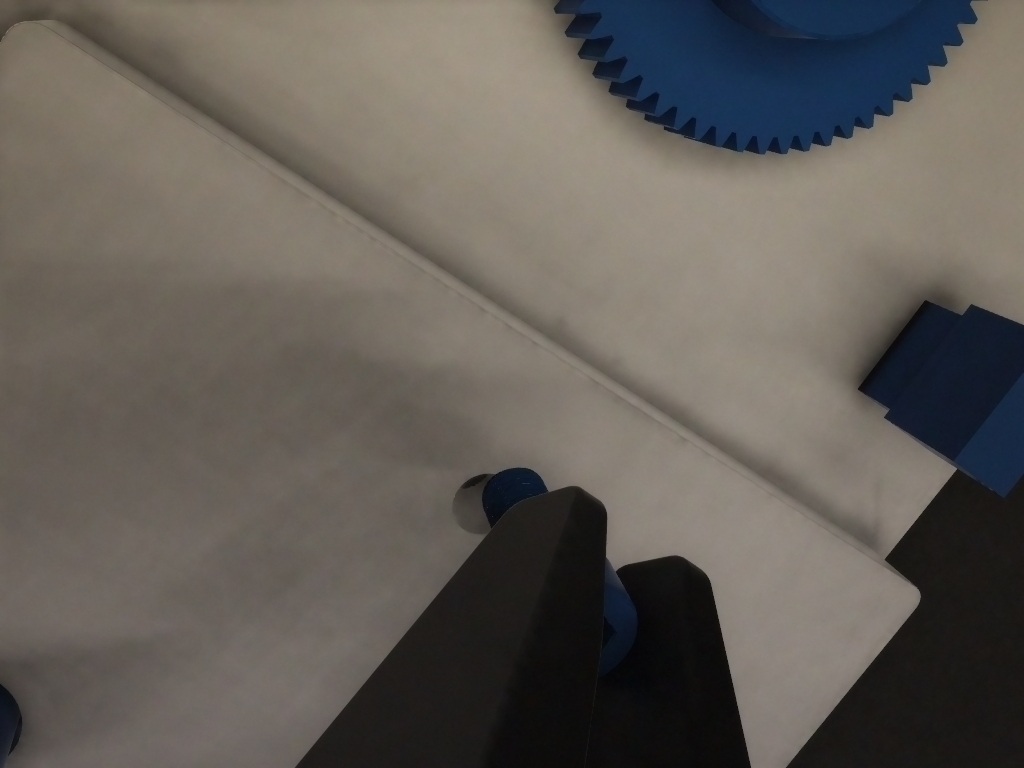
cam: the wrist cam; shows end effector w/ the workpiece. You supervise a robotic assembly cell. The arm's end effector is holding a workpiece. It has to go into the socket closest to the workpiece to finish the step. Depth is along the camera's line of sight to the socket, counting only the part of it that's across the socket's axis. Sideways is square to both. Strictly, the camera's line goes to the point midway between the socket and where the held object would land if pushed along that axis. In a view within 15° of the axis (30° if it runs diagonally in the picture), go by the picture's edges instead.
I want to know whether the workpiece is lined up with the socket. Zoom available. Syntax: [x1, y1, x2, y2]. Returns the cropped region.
[390, 370, 630, 610]
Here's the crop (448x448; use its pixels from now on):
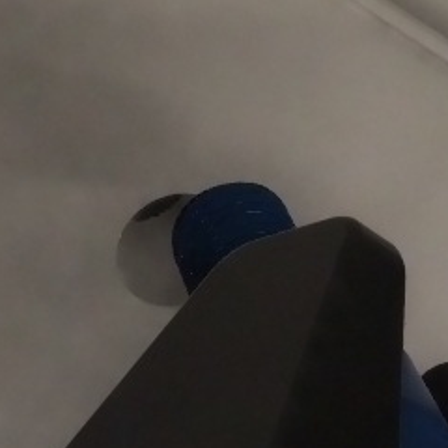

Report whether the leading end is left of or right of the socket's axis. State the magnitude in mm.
3.8 mm right

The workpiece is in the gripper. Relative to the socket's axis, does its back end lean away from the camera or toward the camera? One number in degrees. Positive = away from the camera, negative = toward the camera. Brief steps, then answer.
Leading end at (229,230)
10 mm back along its center line: (266,312)
If it were straight, that would be at (271,303)
The difference has a component of 6.2 px away from the camera
At about 13.64 px/mm, that's 6.2 / 13.64 = 0.5 mm
Its back end leans asin(0.5 / 10) = 3° that way, so its leading end points toward the camera
=> +3

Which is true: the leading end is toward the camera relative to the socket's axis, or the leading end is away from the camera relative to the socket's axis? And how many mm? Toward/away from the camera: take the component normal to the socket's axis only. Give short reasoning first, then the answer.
Leading end at (229,230), socket at (178,251)
Gap along the axis ≈ 9.1 mm
Pushed straight in, it lands at (195,173)
Its miss has a component of 60.1 px toward the camera
Scale that way ≈ 12.15 px/mm
Offset = 60.1 / 12.15 = 4.9 mm
=> 4.9 mm toward

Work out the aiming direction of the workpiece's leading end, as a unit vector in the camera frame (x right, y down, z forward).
[-0.23, -0.41, 0.88]

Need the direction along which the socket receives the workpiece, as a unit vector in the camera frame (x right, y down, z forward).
[-0.26, -0.35, 0.90]
